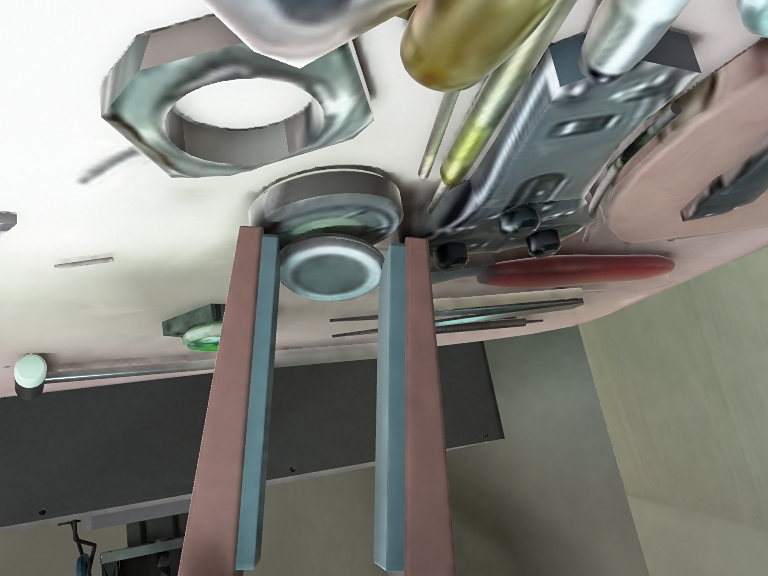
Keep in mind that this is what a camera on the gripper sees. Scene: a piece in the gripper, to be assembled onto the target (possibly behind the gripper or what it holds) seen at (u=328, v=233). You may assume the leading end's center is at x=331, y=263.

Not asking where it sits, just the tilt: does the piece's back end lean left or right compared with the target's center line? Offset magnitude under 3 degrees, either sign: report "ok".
Left
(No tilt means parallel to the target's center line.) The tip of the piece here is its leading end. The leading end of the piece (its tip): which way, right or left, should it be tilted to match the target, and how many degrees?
Left, 8.9°
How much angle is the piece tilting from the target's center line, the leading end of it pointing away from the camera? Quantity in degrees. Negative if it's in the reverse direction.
16.7
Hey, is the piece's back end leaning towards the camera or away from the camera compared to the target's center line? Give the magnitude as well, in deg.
Towards, 16.7 degrees
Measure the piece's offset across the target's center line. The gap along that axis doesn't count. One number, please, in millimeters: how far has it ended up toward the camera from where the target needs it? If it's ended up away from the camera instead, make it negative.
-6.6 mm
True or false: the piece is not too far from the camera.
False
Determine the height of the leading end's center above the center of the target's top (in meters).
0.0046 m
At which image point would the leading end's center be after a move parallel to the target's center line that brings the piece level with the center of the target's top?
x=328, y=244
